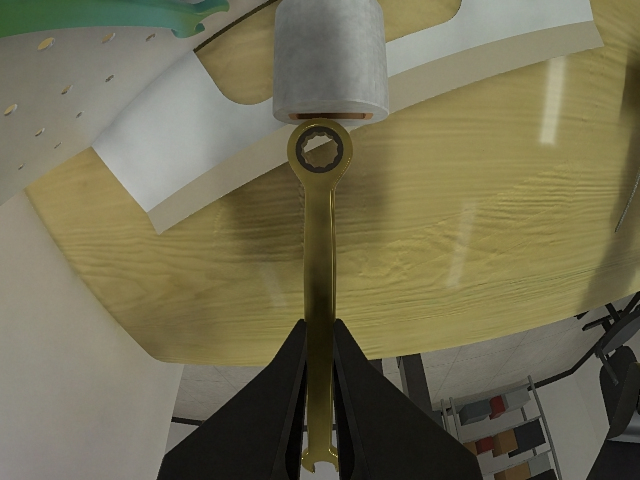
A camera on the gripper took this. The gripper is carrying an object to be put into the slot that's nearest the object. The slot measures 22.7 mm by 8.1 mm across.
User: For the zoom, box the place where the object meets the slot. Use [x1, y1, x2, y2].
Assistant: [160, 100, 420, 360]
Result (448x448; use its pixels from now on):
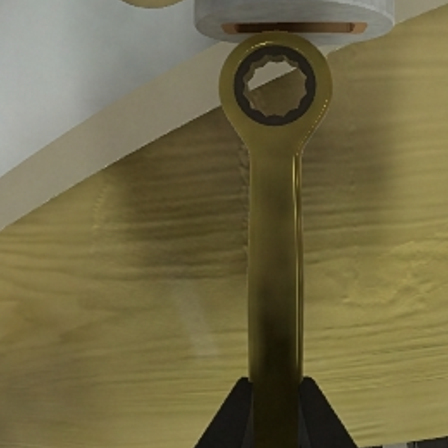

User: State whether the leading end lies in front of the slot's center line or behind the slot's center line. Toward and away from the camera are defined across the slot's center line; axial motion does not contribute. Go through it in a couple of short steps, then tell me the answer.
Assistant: Leading end at (276, 33), slot at (294, 27)
Gap along the axis ≈ 0.6 mm
Pushed straight in, it lands at (276, 30)
Its miss has a component of 2.8 px away from the viewer
Scale that way ≈ 1.19 px/mm
Offset = 2.8 / 1.19 = 2.4 mm
=> Behind

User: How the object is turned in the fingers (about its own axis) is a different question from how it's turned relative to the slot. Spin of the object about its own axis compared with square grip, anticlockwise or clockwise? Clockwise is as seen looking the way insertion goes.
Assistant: Anticlockwise

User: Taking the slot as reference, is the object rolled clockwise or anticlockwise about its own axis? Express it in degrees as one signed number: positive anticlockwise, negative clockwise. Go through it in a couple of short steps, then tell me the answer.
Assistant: Across its leading end, its midline runs from (247, 34) to (304, 33)
Matched to the slot, that would run from (247, 33) to (304, 33)
So it's rolled about 2° anticlockwise
=> 2

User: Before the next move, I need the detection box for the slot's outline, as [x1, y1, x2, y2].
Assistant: [232, 23, 356, 33]

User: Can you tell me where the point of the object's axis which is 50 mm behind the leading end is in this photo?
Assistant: (275, 287)

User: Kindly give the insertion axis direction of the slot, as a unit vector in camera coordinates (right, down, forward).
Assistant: [-0.01, -0.98, -0.18]

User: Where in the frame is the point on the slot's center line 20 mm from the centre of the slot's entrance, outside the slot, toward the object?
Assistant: (295, 130)

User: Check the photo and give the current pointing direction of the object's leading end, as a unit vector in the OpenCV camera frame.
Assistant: [0.00, -0.99, -0.16]
